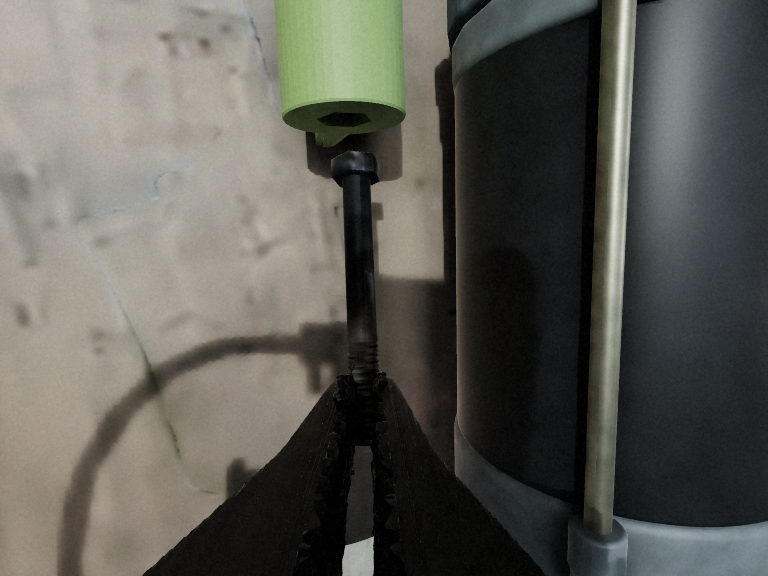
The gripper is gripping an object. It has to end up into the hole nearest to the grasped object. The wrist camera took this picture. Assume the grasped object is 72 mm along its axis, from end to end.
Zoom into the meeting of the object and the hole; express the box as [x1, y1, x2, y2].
[220, 40, 550, 370]
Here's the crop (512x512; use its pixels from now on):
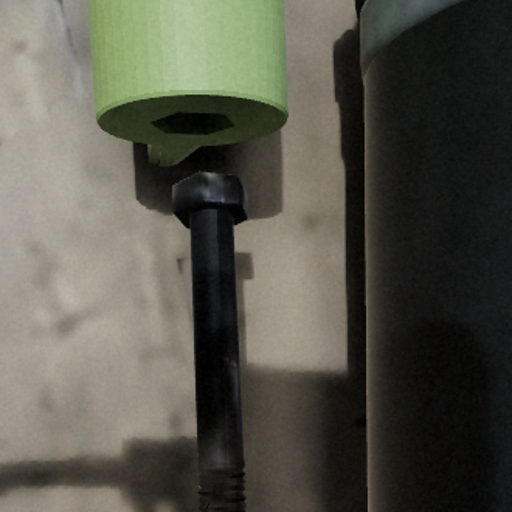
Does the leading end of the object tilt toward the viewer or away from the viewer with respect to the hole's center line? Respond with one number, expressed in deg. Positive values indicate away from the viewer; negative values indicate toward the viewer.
16
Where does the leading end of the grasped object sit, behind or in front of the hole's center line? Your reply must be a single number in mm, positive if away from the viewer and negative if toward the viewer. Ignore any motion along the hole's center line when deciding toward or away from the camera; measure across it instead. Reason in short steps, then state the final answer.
Leading end at [210, 187], hole at [193, 124]
Gap along the axis ≈ 10.5 mm
Pushed straight in, it lands at [207, 123]
Its miss has a component of 0.0 px away from the viewer
Scale that way ≈ 1.62 px/mm
Offset = 0.0 / 1.62 = 0.0 mm
Final answer: 0.0
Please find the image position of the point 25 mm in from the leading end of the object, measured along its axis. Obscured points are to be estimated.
[215, 329]
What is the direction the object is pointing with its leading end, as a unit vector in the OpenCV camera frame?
[-0.05, -0.99, 0.16]
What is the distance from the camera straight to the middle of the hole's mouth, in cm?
11.9 cm
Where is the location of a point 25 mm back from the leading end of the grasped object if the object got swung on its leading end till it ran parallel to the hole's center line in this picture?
[217, 333]
